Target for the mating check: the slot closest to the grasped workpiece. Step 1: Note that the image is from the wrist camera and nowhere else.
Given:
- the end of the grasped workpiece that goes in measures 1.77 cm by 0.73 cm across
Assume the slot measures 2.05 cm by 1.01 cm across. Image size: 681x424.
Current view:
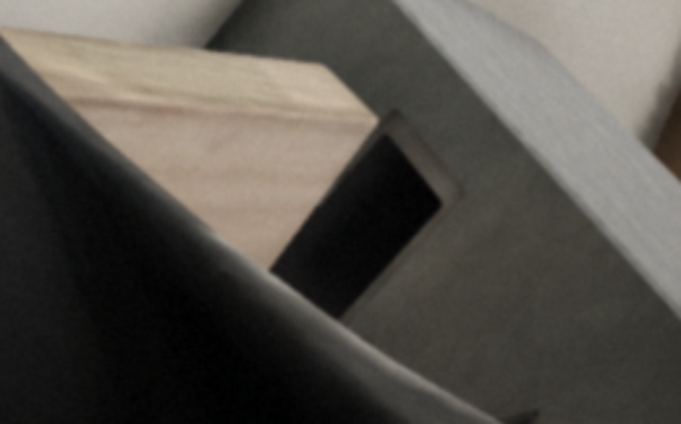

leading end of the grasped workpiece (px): [292, 174]
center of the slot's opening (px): [338, 251]
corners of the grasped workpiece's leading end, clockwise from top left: [323, 62], [382, 120], [262, 284], [210, 224]
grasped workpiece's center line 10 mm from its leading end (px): [215, 171]
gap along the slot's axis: 12 mm
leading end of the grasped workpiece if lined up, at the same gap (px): [242, 211]
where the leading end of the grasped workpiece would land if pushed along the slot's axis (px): [387, 217]
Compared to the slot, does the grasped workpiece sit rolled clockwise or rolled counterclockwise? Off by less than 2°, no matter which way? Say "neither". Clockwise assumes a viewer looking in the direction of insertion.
neither
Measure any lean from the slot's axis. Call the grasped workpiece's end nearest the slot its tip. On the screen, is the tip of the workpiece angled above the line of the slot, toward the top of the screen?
Yes
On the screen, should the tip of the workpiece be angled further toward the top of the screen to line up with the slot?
No
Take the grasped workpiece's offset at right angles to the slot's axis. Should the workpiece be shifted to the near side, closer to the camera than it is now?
No
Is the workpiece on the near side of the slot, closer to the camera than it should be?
Yes
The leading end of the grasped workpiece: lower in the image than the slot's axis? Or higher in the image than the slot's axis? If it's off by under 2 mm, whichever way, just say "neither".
higher
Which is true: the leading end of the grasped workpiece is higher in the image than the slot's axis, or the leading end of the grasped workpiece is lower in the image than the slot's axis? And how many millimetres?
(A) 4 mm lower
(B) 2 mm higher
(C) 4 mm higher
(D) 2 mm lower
C
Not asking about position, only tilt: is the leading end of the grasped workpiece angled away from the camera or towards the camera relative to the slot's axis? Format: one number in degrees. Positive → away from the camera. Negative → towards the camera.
11
